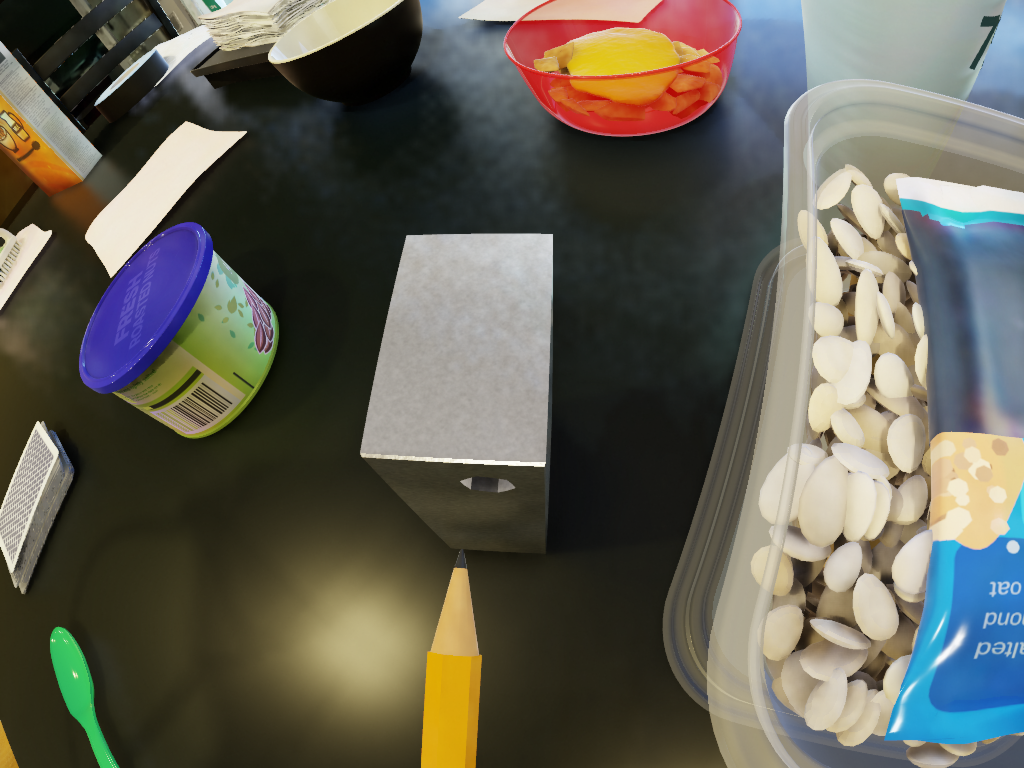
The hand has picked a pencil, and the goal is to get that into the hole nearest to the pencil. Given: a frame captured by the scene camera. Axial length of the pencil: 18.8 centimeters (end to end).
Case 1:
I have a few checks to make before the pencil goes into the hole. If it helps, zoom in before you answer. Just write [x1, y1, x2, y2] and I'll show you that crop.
[250, 340, 660, 750]
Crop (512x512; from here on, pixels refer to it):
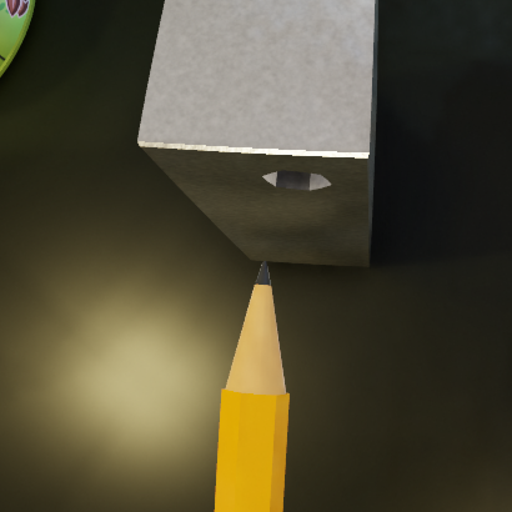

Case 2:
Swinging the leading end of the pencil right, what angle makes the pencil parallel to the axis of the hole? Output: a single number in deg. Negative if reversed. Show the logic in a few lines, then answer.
Leading end at (264, 261)
30 mm back along its center line: (249, 502)
If it were straight, that would be at (244, 504)
The difference has a component of 4.0 px right
At about 8.65 px/mm, that's 4.0 / 8.65 = 0.5 mm
Its back end leans asin(0.5 / 30) = 1° that way, so its leading end points left
Final answer: 1

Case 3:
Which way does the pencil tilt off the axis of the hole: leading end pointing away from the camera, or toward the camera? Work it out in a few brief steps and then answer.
Leading end at (264, 261)
30 mm back along its center line: (249, 502)
If it were straight, that would be at (244, 504)
The difference has a component of 2.4 px away from the camera
At about 1.69 px/mm, that's 2.4 / 1.69 = 1.4 mm
Its back end leans asin(1.4 / 30) = 3° that way, so its leading end points toward the camera
Final answer: toward

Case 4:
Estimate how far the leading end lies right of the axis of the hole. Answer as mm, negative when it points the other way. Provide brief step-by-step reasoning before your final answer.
Leading end at (264, 261), hole at (297, 180)
Gap along the axis ≈ 13.6 mm
Pushed straight in, it lands at (274, 156)
Its miss has a component of 24.6 px left
Scale that way ≈ 7.44 px/mm
Offset = 24.6 / 7.44 = 3.3 mm
Final answer: -3.3

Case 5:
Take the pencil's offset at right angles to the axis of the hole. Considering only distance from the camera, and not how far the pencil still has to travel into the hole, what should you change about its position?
Move it farther from the camera

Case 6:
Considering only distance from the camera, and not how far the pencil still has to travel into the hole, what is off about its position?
It is too close to the camera

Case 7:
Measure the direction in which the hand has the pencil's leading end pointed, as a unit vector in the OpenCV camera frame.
[0.05, -0.91, 0.41]

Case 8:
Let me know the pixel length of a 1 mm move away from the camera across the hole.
1.9
